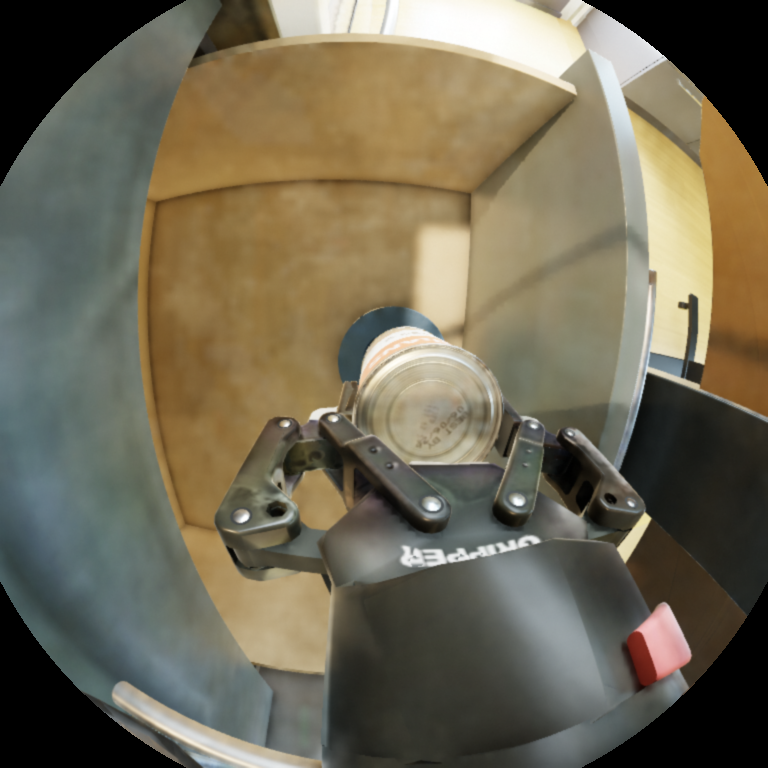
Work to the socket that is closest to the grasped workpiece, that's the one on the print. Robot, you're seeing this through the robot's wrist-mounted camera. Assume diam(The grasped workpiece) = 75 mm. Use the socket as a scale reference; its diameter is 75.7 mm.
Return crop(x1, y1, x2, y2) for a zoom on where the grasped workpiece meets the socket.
crop(310, 270, 480, 440)
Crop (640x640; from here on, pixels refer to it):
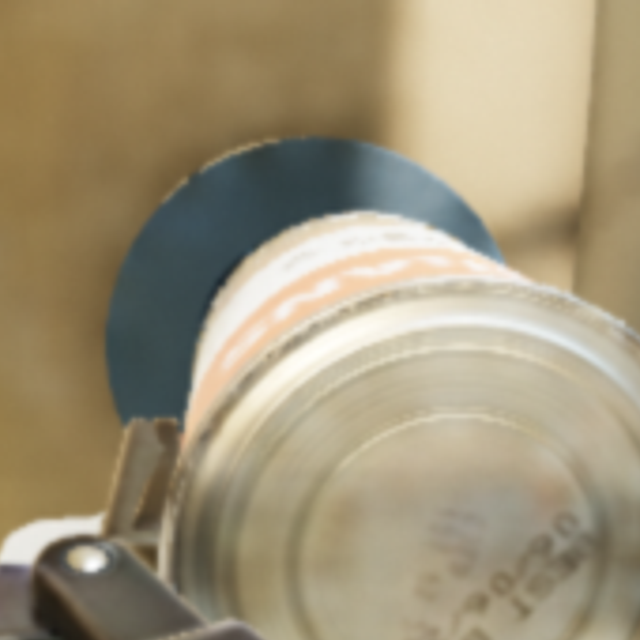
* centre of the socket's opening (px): (316, 348)
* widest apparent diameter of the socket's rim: 238 px
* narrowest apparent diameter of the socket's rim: 232 px
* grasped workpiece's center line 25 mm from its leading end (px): (376, 408)
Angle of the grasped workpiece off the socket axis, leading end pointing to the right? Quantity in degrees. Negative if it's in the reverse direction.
2
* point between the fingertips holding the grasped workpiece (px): (417, 463)
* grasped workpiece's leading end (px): (363, 381)
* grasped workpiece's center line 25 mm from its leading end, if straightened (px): (379, 408)
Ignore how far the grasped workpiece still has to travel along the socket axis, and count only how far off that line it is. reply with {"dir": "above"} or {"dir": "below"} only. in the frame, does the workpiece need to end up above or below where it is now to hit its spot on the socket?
{"dir": "below"}
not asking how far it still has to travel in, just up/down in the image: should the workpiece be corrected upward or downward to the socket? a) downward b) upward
a
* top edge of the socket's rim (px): (316, 229)
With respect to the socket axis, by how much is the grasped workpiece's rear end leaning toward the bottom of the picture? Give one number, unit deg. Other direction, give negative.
0
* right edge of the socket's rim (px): (433, 347)
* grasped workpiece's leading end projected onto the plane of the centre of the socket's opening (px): (317, 310)
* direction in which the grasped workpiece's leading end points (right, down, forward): [-0.03, -0.26, 0.97]
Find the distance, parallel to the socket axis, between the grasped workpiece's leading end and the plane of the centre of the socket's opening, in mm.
Unclear from nearly end-on: about 84 to 120 mm. A side view would settle it.
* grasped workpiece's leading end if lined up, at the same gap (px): (360, 435)
